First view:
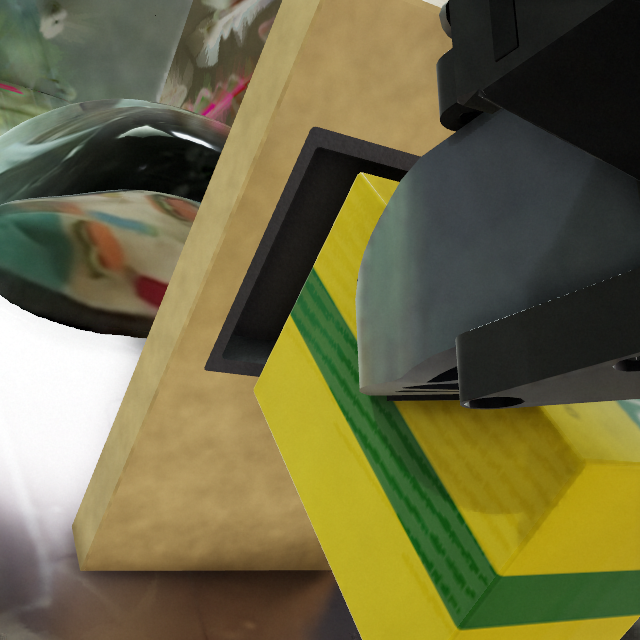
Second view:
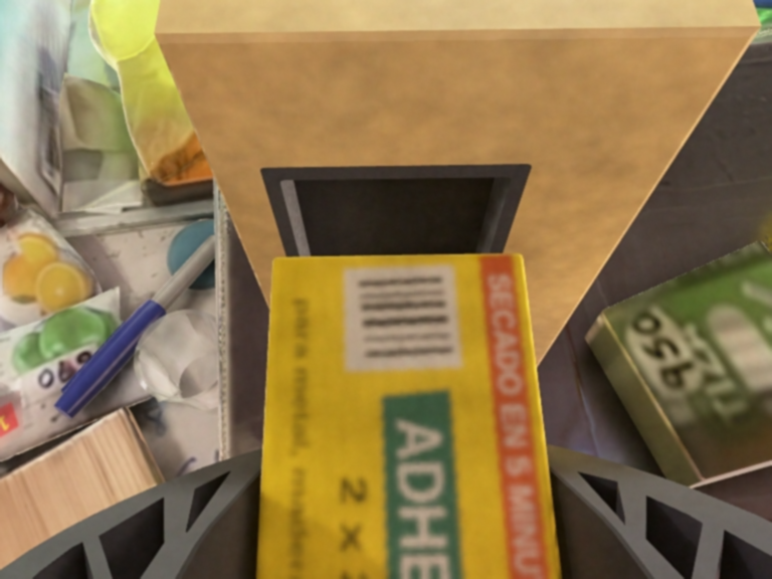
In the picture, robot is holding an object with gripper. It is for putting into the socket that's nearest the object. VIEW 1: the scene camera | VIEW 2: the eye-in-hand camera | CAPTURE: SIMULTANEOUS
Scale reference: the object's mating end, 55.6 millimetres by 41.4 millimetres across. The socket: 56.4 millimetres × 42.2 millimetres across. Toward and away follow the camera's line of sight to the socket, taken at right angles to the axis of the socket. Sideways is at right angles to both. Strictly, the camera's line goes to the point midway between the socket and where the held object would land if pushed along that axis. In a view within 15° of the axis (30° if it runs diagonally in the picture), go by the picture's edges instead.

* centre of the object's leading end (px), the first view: (382, 300)
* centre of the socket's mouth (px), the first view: (346, 274)
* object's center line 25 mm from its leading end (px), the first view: (434, 376)
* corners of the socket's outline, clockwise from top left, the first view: (317, 145), (474, 189), (369, 377), (220, 358)
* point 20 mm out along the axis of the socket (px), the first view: (379, 326)
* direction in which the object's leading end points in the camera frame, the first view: [-0.36, -0.61, 0.71]
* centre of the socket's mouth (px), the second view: (394, 252)
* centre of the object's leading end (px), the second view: (395, 313)
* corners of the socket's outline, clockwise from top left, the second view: (279, 180), (512, 177), (474, 302), (312, 304)
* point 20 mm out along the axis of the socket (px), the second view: (396, 337)
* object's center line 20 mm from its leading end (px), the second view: (400, 410)
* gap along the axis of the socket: 0.0166 m
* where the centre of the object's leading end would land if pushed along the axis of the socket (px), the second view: (394, 242)
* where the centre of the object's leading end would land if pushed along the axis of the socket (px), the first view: (354, 258)
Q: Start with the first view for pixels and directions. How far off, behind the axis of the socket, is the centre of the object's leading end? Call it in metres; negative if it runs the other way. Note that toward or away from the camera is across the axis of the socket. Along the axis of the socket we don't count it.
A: -0.0028
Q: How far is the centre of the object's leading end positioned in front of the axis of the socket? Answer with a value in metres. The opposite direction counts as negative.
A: 0.0028
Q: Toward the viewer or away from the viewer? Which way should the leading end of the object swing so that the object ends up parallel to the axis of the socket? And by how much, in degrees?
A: 2 deg away
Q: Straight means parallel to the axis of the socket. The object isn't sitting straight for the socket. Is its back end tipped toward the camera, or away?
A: Away
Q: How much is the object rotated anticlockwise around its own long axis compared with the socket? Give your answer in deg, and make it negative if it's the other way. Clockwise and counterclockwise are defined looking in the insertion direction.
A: 0
